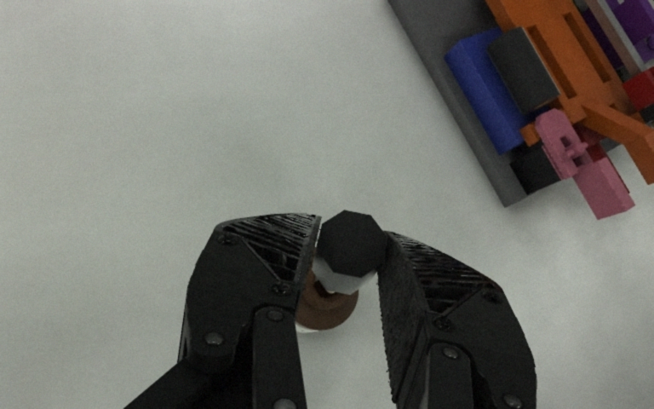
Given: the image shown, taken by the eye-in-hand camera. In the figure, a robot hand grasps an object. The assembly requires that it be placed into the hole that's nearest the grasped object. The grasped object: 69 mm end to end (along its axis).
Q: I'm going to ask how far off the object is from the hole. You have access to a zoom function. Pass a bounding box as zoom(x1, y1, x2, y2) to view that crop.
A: zoom(290, 250, 390, 350)
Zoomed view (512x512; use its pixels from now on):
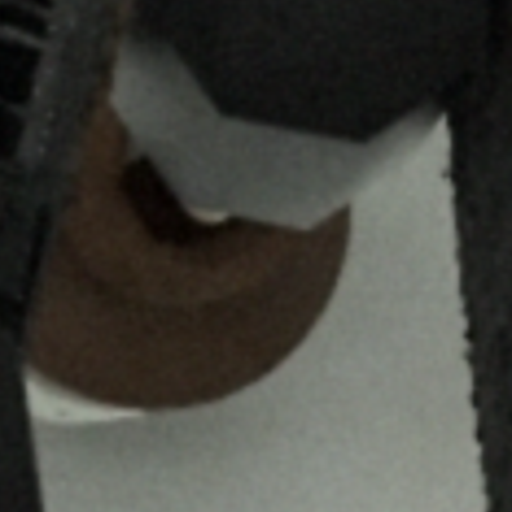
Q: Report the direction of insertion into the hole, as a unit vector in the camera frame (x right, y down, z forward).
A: [-0.30, 0.27, 0.91]
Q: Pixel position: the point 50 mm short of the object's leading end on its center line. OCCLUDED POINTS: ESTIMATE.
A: [280, 48]
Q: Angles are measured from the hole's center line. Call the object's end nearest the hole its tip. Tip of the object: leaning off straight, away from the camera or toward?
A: Away
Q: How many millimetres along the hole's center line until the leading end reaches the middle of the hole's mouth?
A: 0.8 mm
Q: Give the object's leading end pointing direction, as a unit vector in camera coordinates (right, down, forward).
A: [-0.10, 0.37, 0.92]
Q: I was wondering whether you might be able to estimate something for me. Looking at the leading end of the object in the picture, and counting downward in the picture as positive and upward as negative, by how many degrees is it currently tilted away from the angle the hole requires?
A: +10°
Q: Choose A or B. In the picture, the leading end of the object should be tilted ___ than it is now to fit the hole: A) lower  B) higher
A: B
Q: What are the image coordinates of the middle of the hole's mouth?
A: [199, 173]
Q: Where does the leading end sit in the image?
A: [207, 201]
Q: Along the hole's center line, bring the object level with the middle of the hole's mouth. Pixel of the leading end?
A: [204, 202]
